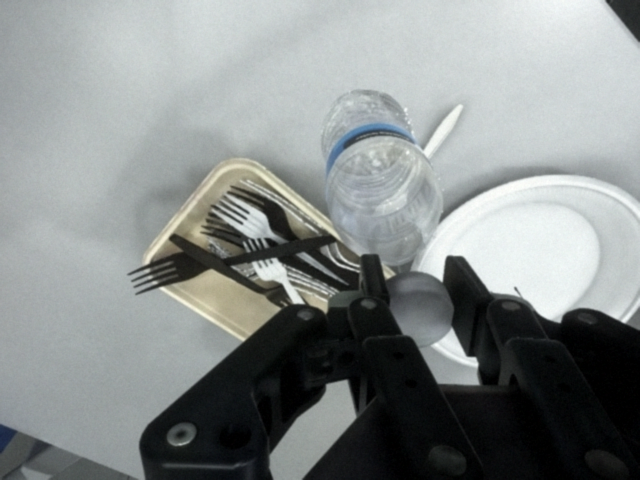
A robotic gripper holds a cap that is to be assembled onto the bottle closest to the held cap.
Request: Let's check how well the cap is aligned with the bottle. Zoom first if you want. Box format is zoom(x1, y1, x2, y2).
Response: zoom(330, 180, 480, 330)
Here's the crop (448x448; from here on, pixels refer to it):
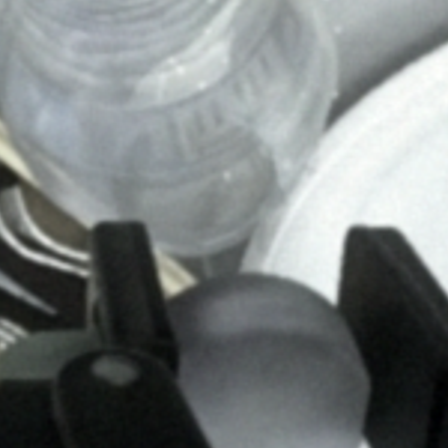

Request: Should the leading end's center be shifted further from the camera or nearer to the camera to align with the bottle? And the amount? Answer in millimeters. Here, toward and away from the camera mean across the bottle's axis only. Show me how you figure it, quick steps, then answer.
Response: Leading end at (237, 360), bottle at (202, 218)
Gap along the axis ≈ 25.7 mm
Pushed straight on, it lands at (207, 252)
Its miss has a component of 34.7 px further from the camera
Scale that way ≈ 5.62 px/mm
Offset = 34.7 / 5.62 = 6.2 mm
=> nearer, 6.2 mm
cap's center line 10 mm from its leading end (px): (252, 411)
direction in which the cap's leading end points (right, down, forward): [0.00, -0.51, 0.86]
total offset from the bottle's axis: 6.2 mm
